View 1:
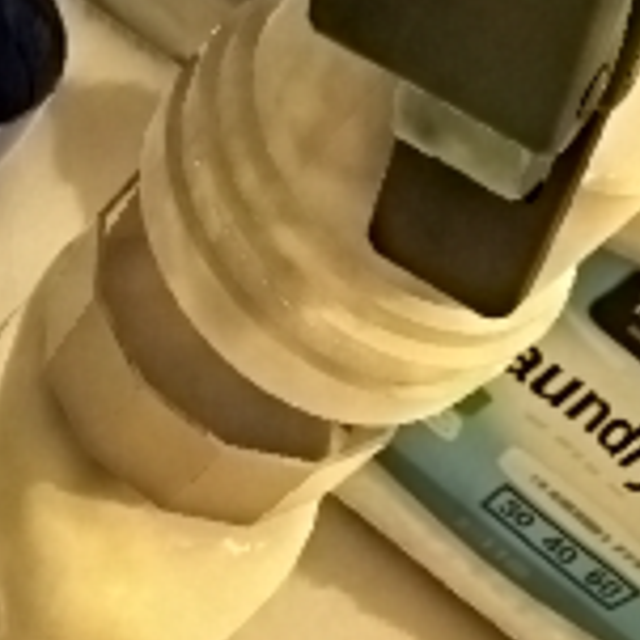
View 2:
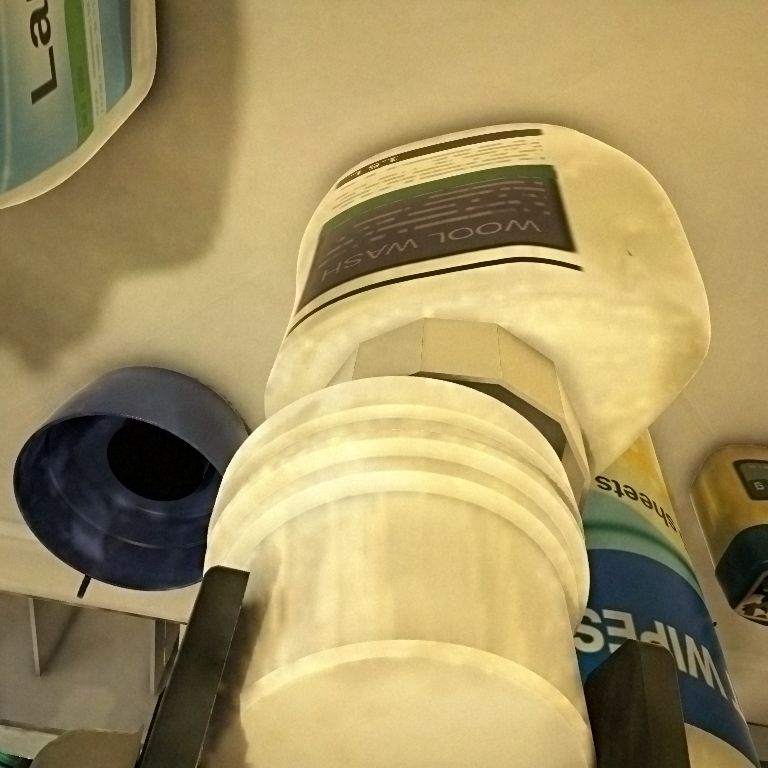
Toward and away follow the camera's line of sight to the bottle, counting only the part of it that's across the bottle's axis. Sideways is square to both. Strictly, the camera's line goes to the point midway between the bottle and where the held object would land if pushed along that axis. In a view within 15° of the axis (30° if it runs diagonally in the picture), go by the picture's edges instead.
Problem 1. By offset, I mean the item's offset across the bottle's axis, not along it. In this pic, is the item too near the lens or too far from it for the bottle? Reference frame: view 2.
Too near
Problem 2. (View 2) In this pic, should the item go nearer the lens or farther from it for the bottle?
Farther
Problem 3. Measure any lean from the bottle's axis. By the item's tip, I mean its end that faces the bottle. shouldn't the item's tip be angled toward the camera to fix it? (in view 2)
yes
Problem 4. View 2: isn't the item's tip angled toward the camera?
no
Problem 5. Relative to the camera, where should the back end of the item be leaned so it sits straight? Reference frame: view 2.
Away from the camera
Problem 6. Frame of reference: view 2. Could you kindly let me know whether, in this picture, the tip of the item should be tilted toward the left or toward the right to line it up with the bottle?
The tip should be tilted toward the right.
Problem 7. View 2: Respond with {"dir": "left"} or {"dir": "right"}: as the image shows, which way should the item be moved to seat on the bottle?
{"dir": "right"}
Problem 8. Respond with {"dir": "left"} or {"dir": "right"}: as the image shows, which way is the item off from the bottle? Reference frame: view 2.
{"dir": "left"}
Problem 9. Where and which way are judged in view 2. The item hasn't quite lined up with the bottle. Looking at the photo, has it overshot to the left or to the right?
It has overshot to the left.
